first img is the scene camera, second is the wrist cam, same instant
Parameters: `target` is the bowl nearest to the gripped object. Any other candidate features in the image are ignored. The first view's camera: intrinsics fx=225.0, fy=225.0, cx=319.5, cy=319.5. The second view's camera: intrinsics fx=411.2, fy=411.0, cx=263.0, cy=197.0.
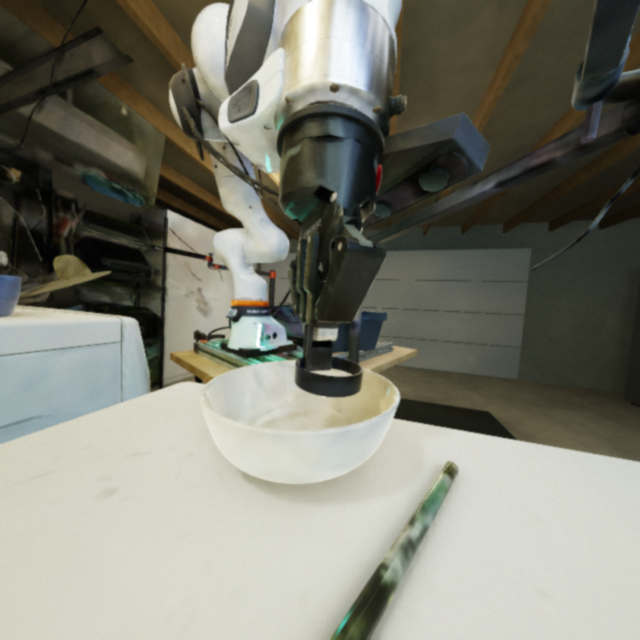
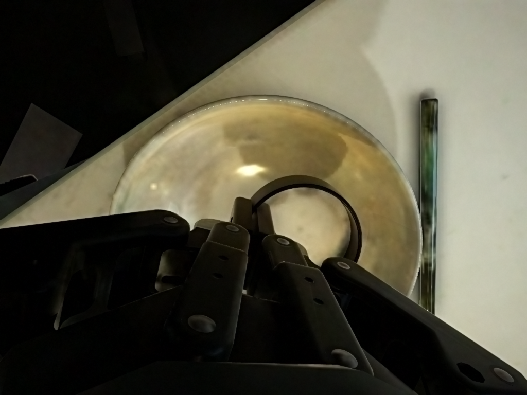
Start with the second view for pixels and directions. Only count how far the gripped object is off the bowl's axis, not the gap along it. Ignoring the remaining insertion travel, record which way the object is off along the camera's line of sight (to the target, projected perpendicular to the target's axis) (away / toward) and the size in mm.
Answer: Toward, 10.9 mm

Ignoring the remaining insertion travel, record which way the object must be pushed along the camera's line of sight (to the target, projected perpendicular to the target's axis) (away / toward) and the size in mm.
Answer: Away, 10.9 mm

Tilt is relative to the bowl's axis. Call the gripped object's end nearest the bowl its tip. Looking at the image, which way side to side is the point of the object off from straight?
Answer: Left

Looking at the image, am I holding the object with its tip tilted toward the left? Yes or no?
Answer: Yes

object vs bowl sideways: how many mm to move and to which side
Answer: 16.2 mm, left

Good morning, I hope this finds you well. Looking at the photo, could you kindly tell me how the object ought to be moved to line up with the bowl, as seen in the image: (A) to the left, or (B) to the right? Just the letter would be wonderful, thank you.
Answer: A

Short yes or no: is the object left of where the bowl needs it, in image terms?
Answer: No
